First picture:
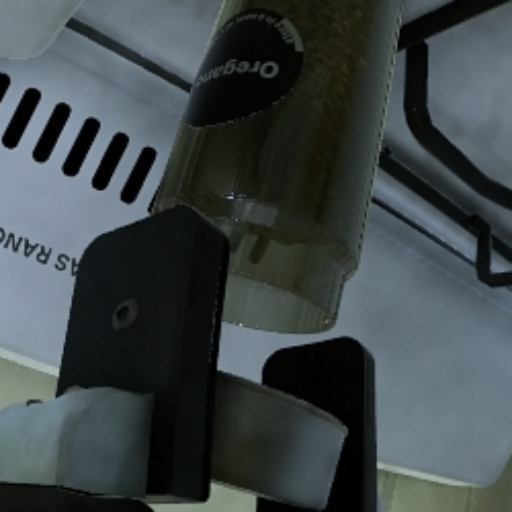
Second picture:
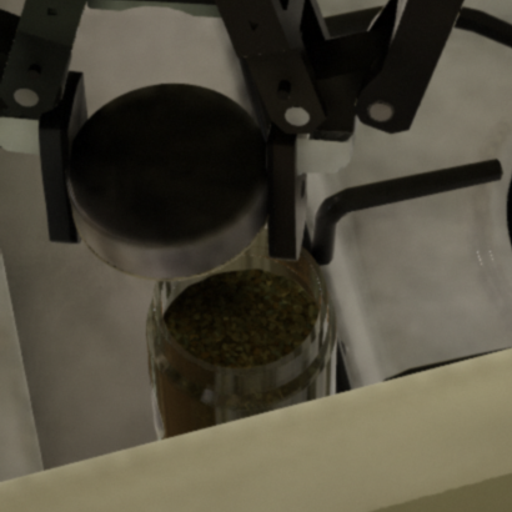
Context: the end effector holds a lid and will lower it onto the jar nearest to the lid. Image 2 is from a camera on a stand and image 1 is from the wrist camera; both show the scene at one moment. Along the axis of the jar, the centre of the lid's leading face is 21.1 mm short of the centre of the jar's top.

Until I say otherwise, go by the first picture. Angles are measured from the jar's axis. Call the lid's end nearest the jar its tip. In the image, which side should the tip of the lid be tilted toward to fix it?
Left
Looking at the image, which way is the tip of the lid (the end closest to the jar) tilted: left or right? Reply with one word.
right
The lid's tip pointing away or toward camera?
away
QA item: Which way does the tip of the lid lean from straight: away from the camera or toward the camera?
The tip leans 2.7° away from the camera.
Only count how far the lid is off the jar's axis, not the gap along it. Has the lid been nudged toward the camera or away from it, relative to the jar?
Toward it
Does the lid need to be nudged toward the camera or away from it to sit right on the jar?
Away from it
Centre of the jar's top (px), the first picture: (237, 303)
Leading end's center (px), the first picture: (212, 394)
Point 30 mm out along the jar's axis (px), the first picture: (200, 449)
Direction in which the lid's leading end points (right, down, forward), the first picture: [0.28, -0.89, 0.35]
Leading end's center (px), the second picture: (173, 196)
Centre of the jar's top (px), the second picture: (240, 298)
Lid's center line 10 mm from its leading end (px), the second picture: (168, 172)
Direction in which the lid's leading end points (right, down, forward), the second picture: [0.01, 0.56, 0.83]
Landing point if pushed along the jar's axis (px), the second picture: (177, 246)
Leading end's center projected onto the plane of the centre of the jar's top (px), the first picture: (243, 274)
